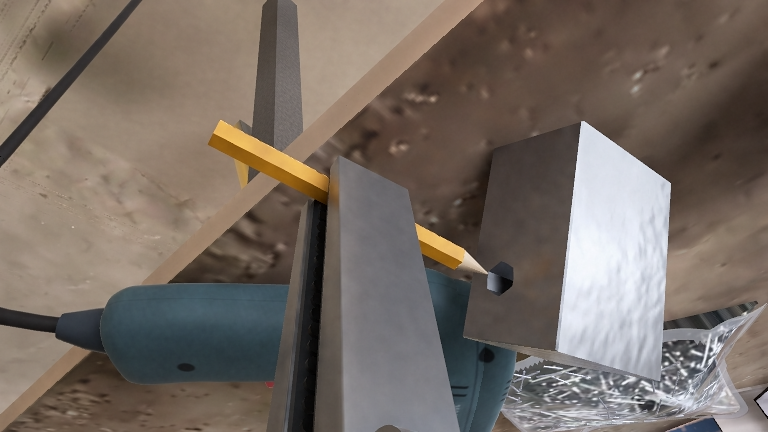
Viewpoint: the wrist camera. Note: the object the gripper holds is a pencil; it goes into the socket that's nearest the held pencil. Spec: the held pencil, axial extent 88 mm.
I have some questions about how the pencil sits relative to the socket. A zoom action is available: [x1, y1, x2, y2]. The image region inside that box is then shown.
[420, 210, 540, 330]
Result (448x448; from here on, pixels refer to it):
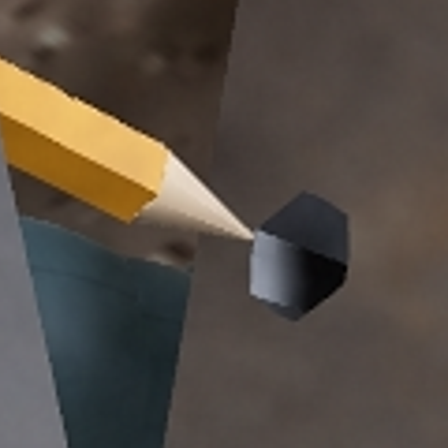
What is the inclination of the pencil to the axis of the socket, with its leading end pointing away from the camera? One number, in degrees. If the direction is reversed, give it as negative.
-8.8
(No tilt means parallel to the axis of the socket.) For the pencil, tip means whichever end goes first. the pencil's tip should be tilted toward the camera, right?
no
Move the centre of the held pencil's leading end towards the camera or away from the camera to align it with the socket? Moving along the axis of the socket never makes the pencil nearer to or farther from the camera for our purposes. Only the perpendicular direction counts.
towards
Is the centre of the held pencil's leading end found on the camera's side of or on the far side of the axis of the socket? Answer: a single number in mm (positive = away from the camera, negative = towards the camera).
+1.6
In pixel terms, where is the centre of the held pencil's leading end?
[250, 237]
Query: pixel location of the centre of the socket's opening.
[299, 255]
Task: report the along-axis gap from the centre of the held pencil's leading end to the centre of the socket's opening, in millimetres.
4.2 mm
